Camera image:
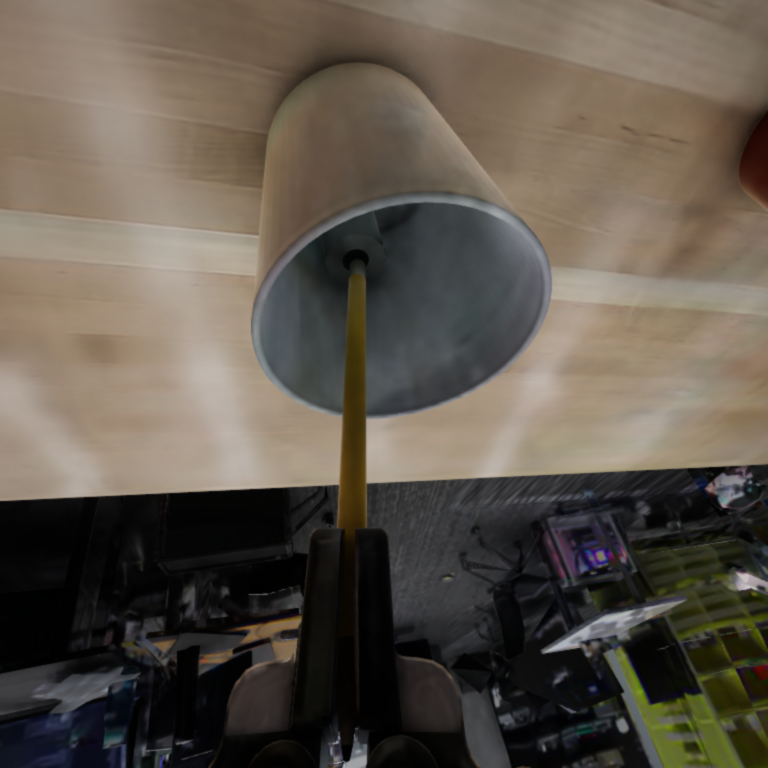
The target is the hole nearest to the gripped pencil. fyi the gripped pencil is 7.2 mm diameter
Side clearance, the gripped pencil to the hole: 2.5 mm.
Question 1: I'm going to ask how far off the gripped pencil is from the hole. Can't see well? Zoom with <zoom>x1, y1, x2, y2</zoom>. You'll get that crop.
<zoom>310, 230, 410, 330</zoom>
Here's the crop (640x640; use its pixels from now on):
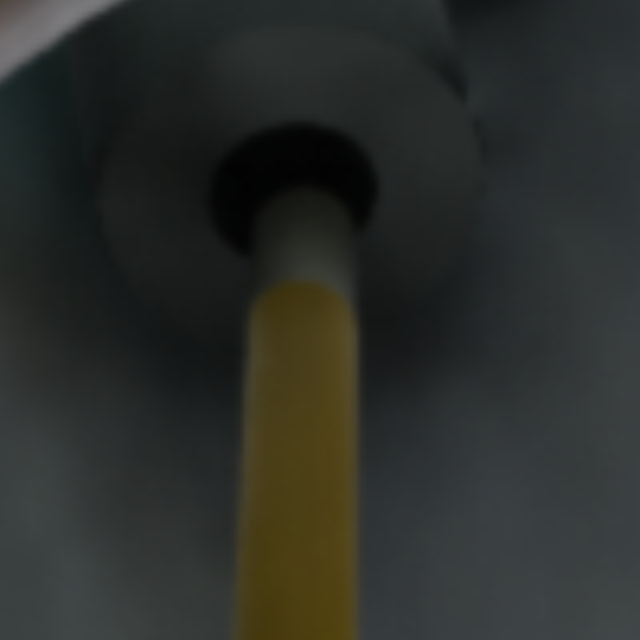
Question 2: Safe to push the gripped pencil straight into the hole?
No. Swing the gripped pencil's back end 7 degrees right and 11 degrees away from the camera, pivoting on its leading end. Then slide it straight in.
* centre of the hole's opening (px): (292, 195)
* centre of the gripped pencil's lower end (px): (304, 221)
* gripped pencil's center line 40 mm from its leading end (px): (297, 537)
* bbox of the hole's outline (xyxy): [207, 123, 376, 265]
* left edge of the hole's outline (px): (209, 214)
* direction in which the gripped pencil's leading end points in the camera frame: [-0.03, -0.67, 0.74]
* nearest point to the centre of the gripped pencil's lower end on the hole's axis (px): (300, 227)
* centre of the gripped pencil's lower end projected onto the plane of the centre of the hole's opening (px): (297, 189)
